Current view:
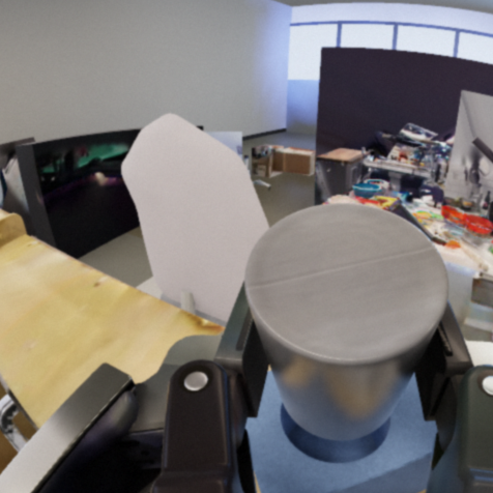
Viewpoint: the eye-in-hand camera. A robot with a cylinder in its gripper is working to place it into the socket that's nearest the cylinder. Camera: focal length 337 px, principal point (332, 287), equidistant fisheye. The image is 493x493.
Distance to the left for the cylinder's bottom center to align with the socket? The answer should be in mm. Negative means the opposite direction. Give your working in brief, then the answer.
Bottom at (339, 382), socket at (335, 413)
Gap along the axis ≈ 20.2 mm
Pushed straight in, it lands at (335, 413)
Its miss has a component of 0.1 px to the left
Scale that way ≈ 2.48 px/mm
Offset = 0.1 / 2.48 = 0.0 mm
=> 0.0
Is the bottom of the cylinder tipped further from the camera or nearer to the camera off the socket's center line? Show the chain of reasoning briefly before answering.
If it were straight, the cylinder would be seen about 40° from end-on
It's seen about 22° from end-on
Its upper end leans 40 - 22 = 18° nearer to the camera, so its bottom points further from the camera
=> further
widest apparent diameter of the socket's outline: 110 px
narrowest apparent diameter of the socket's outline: 89 px
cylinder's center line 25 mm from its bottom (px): (342, 350)
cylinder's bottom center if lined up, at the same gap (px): (339, 382)
